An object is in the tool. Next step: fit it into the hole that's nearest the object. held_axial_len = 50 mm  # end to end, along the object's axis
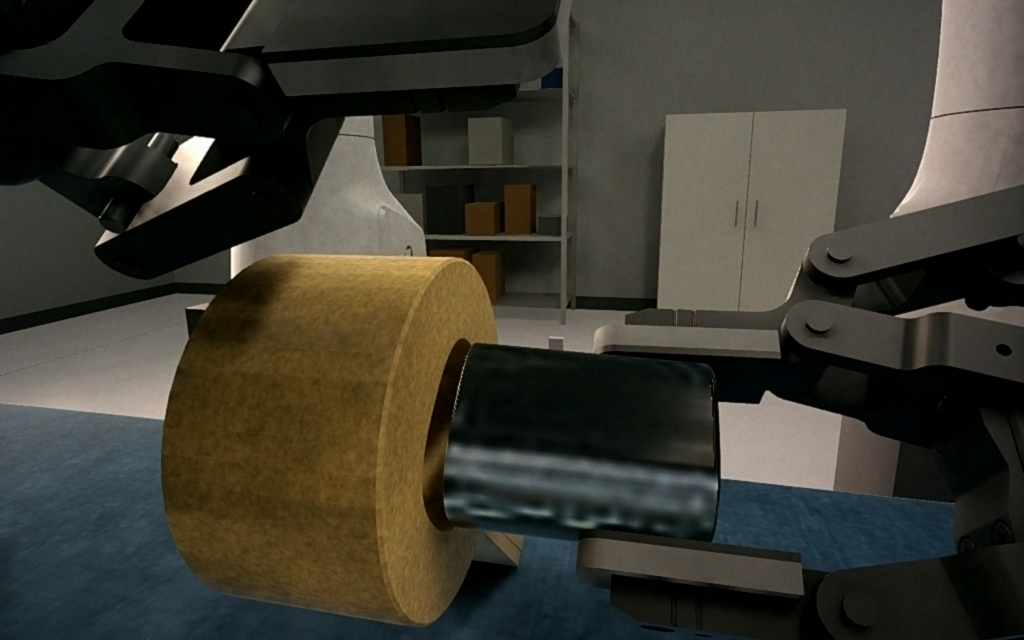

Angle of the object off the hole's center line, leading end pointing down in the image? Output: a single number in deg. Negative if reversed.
-1
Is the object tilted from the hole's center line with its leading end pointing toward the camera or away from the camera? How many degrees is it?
toward, 5°
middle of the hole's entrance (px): x=457, y=433
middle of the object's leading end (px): x=466, y=432
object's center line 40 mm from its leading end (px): x=656, y=453
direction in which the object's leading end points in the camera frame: [-0.99, -0.08, 0.14]
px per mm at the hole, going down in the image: 4.8
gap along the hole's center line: 1.9 mm
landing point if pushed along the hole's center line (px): x=457, y=431
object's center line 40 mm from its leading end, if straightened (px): x=657, y=449
